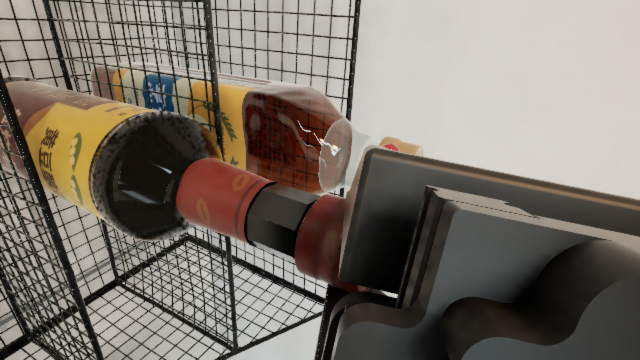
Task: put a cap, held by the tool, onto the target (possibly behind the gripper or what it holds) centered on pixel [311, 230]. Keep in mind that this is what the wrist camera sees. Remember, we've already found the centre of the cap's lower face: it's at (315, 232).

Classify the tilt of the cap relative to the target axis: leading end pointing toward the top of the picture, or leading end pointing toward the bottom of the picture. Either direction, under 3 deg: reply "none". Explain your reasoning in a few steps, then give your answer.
Leading end at (315, 232)
10 mm back along its center line: (338, 240)
If it were straight, that would be at (338, 240)
The difference has a component of 0.1 px toward the bottom of the picture
At about 2.72 px/mm, that's 0.1 / 2.72 = 0.0 mm
Its rear end leans asin(0.0 / 10) = 0° that way
=> none

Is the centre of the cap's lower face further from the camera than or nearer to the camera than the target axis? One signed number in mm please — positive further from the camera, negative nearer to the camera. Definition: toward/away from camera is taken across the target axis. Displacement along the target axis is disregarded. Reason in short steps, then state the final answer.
Leading end at (315, 232), target at (311, 230)
Gap along the axis ≈ 0.4 mm
Pushed straight on, it lands at (314, 232)
Its miss has a component of 2.5 px further from the camera
Scale that way ≈ 1.06 px/mm
Offset = 2.5 / 1.06 = 2.4 mm
=> 2.4
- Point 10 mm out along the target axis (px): (335, 239)
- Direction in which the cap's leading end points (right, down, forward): [-0.86, -0.24, 0.44]
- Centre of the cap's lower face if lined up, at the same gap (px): (312, 231)
